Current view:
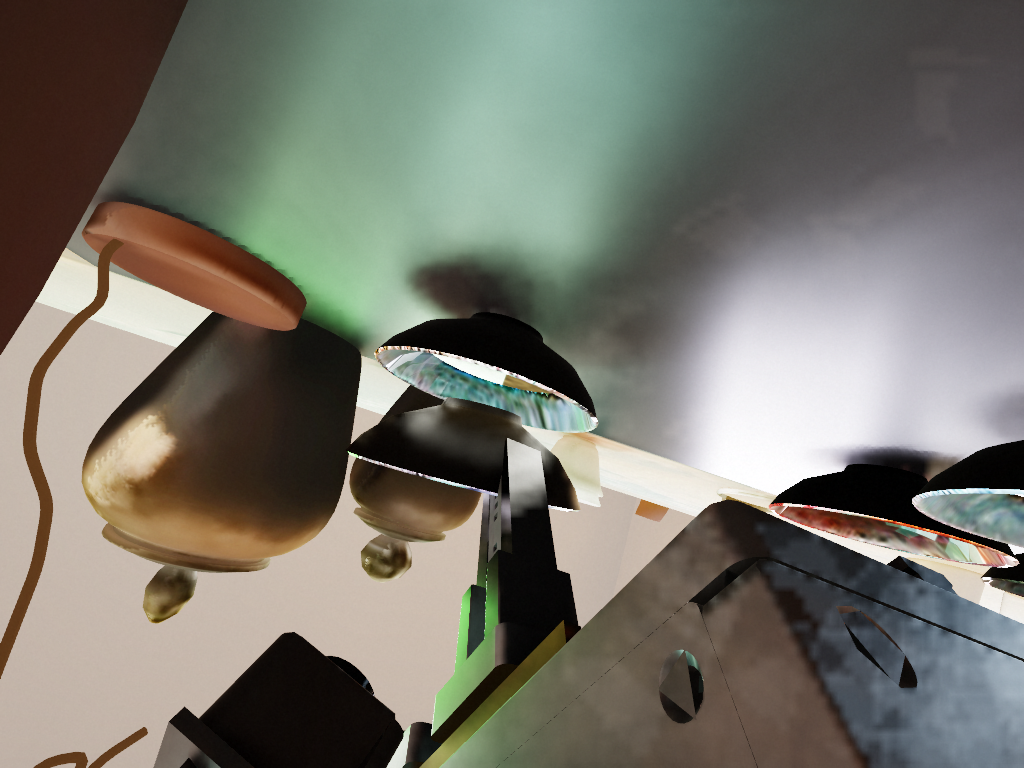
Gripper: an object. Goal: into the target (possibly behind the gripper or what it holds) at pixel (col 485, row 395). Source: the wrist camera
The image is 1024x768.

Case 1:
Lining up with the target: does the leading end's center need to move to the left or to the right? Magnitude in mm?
0.8 mm left
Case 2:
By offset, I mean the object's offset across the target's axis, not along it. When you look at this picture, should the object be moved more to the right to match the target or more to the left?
left
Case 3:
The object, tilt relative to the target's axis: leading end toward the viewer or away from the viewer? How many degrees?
3° toward
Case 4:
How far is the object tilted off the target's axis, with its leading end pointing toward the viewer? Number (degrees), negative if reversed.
3
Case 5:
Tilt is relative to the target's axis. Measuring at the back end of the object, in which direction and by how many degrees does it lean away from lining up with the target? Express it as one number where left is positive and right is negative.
-3°
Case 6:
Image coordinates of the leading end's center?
(483, 408)
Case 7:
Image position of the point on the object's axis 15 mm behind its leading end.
(473, 448)
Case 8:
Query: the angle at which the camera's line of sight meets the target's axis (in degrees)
79
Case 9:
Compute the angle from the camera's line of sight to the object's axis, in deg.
84
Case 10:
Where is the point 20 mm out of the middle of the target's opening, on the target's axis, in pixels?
(468, 446)
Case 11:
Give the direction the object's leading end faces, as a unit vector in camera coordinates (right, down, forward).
[0.25, -0.95, 0.17]
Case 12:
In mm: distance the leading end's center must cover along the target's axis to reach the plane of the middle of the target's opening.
4.8 mm
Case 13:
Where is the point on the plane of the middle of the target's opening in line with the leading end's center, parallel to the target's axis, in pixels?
(487, 396)
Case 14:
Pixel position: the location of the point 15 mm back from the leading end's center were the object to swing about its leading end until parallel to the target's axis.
(470, 447)
